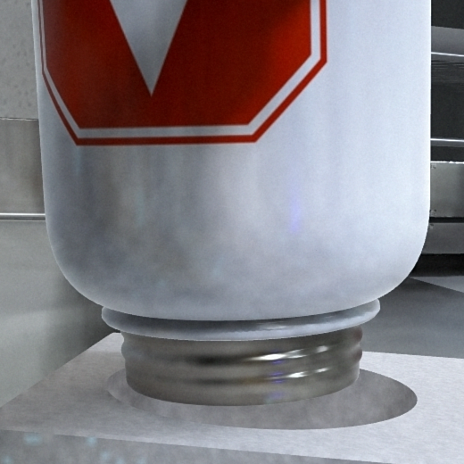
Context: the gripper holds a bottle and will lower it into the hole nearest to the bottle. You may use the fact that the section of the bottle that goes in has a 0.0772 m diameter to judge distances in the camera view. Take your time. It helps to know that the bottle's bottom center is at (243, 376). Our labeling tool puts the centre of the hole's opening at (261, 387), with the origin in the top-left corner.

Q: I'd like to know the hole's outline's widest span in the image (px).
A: 312
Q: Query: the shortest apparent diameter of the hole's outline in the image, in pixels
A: 73
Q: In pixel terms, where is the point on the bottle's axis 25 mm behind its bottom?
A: (240, 276)
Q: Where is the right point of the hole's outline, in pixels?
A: (415, 394)
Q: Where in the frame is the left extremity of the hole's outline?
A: (107, 379)
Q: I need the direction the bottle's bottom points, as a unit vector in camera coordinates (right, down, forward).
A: [0.03, 0.98, 0.20]
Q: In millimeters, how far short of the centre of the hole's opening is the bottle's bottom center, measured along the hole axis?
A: 4 mm
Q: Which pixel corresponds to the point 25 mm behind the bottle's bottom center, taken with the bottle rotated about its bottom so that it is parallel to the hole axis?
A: (247, 276)
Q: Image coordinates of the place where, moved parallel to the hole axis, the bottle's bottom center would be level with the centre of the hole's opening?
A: (242, 391)
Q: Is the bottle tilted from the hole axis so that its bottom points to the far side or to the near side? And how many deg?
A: 0°
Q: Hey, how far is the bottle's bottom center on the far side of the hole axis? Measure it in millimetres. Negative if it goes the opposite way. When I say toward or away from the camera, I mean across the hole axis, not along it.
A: -6
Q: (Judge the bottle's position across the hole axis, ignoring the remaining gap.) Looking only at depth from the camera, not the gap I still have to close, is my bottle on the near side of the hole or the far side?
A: It's on the near side.
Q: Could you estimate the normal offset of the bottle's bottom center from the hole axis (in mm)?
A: 7
